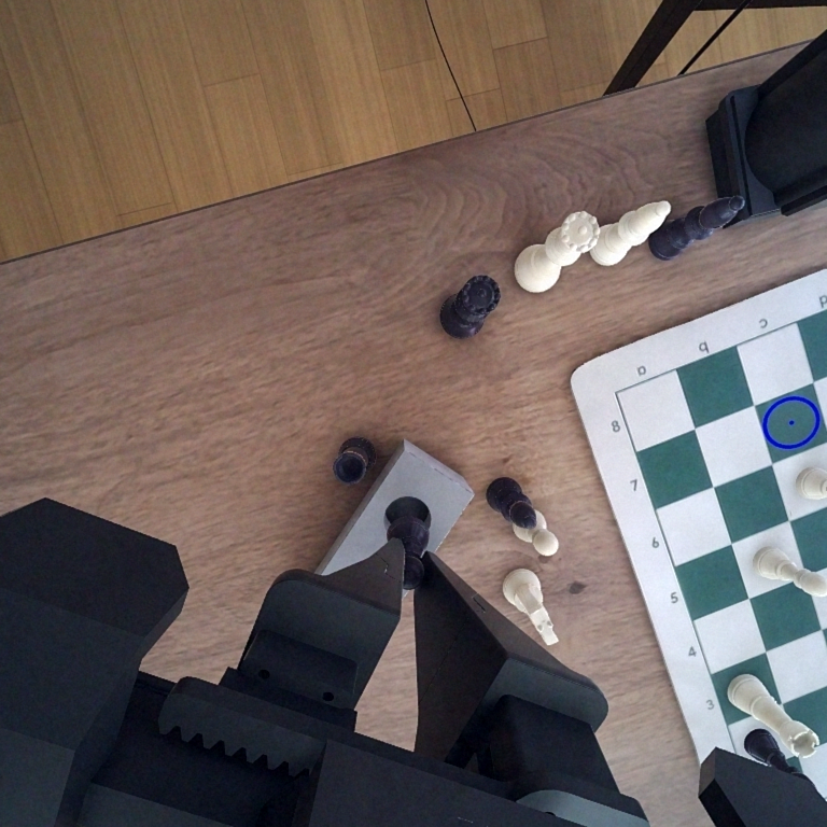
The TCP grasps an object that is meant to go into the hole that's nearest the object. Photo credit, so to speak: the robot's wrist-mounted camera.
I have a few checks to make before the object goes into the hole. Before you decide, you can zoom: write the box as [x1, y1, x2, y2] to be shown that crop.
[360, 460, 510, 610]
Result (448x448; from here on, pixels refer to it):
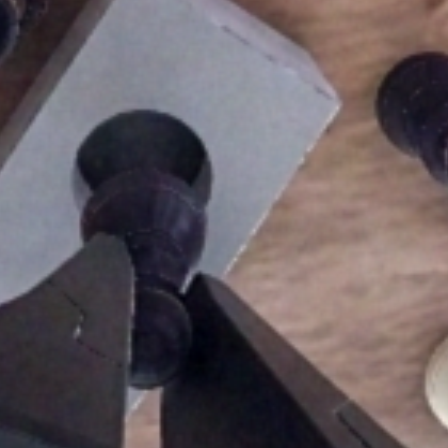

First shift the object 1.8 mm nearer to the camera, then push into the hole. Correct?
Not yet. Swing the object's back end 9° nearer to the camera, pivoting on its leading end. Then make that move, and push it straight in.

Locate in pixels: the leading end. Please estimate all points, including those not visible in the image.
(144, 227)

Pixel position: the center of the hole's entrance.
(142, 179)

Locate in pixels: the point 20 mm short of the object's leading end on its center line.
(145, 310)

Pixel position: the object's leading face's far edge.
(147, 283)

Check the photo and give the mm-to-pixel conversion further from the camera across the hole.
5.8

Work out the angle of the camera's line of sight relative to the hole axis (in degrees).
21

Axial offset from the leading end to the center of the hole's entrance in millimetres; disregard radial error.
15.0 mm

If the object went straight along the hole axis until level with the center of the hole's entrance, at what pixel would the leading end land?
(142, 189)

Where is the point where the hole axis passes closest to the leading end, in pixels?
(144, 215)
